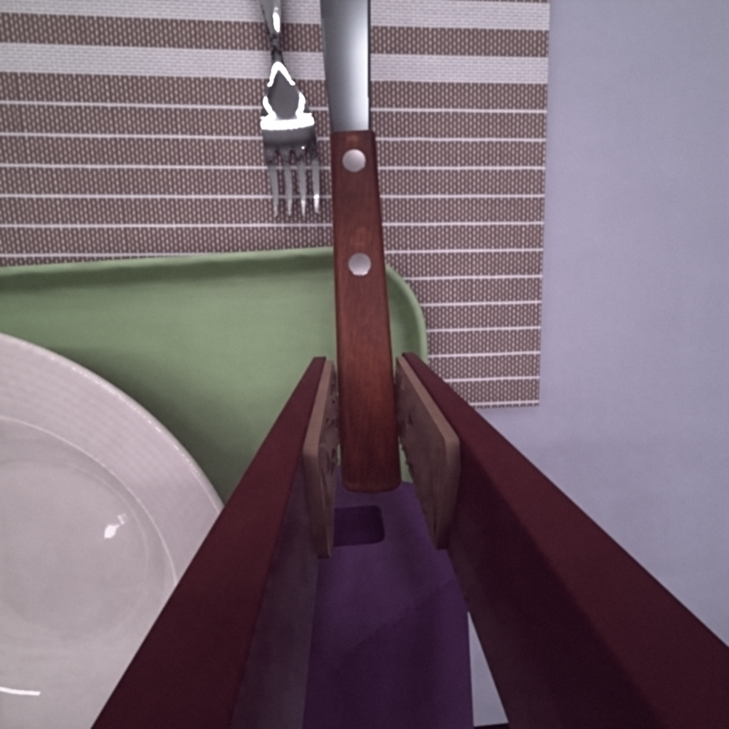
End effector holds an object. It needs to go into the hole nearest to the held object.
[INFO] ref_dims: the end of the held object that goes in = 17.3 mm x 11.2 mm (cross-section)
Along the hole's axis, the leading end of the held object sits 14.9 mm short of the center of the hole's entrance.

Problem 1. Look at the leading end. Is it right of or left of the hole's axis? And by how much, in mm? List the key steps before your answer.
Leading end at [371, 487], hole at [347, 524]
Gap along the axis ≈ 14.9 mm
Pushed straight in, it lands at [375, 535]
Its miss has a component of 26.9 px right
Scale that way ≈ 3.28 px/mm
Offset = 26.9 / 3.28 = 8.2 mm
=> Right, 8.2 mm

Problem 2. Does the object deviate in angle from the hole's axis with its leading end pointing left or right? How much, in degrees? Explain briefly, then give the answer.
Leading end at [371, 487]
50 mm back along its center line: [362, 315]
If it were straight, that would be at [357, 313]
The difference has a component of 6.0 px right
At about 3.54 px/mm, that's 6.0 / 3.54 = 1.7 mm
Its tail end leans asin(1.7 / 50) = 2° that way, so its leading end points left
=> Left, 2 degrees

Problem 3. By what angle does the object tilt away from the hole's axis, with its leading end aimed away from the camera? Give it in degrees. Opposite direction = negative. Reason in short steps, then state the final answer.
If it were straight, the object would be seen about 59° from end-on
It's seen about 64° from end-on
Its tail end leans 64 - 59 = 5° farther from the camera, so its leading end points closer to the camera
=> -5

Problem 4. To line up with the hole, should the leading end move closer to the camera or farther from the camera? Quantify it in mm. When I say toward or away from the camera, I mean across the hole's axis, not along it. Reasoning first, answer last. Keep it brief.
Leading end at [371, 487], hole at [347, 524]
Gap along the axis ≈ 14.9 mm
Pushed straight in, it lands at [375, 535]
Its miss has a component of 15.0 px closer to the camera
Scale that way ≈ 2.4 px/mm
Offset = 15.0 / 2.4 = 6.2 mm
=> Farther, 6.2 mm
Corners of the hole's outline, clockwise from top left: [316, 509], [381, 504], [386, 542], [305, 549]
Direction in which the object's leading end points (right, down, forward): [0.05, 1.00, 0.00]
